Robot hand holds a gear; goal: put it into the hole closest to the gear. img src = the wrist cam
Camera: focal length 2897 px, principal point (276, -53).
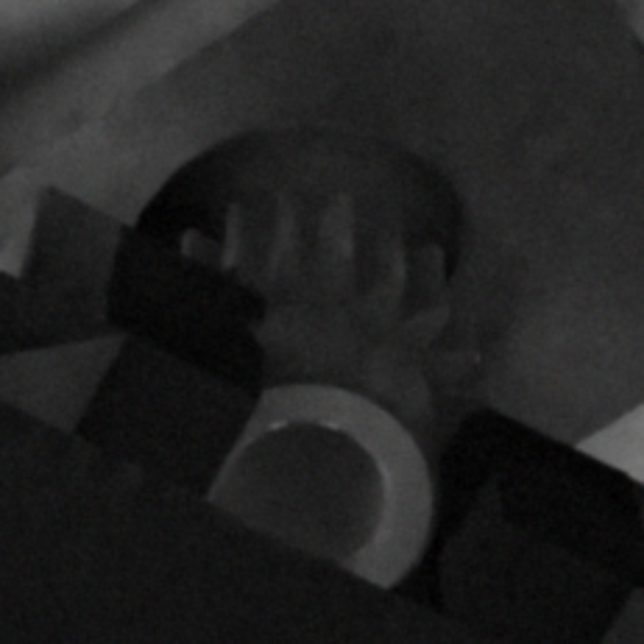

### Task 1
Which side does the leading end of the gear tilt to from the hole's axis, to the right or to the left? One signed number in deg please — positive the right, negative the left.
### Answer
5.3
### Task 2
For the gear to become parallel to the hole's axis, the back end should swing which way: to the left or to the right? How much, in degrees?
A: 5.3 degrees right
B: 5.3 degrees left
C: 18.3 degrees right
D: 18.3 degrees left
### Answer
A
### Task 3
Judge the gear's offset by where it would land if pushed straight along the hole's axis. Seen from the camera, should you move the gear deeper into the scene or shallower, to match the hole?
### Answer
Shallower
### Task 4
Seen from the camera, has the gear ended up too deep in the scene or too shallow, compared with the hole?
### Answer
Too deep
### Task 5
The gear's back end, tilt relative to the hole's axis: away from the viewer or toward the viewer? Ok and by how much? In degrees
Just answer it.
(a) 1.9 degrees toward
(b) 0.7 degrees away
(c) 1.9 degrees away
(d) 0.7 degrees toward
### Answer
a
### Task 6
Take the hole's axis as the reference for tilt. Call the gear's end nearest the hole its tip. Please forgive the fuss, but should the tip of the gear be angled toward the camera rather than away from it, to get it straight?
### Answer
Yes
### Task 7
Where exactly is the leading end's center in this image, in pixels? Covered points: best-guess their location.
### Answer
(305, 354)
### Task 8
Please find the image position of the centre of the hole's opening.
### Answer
(303, 296)
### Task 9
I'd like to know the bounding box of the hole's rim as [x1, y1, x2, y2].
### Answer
[117, 121, 486, 464]
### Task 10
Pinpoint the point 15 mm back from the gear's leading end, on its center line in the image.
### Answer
(304, 458)
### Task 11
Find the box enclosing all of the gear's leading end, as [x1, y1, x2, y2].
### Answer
[131, 191, 479, 512]
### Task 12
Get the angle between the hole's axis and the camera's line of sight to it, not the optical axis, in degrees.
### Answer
24.3 degrees
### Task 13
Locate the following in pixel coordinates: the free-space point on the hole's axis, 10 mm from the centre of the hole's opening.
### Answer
(318, 361)
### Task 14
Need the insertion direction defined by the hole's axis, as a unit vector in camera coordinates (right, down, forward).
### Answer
[-0.08, -0.29, 0.95]
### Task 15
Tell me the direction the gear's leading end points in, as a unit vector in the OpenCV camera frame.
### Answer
[0.01, -0.28, 0.96]
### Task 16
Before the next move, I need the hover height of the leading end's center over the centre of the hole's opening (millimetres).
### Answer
2.8 mm
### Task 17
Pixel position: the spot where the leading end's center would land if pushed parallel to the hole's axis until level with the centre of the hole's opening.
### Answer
(301, 336)
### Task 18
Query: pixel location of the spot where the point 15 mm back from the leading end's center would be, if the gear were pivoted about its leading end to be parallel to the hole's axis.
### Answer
(329, 461)
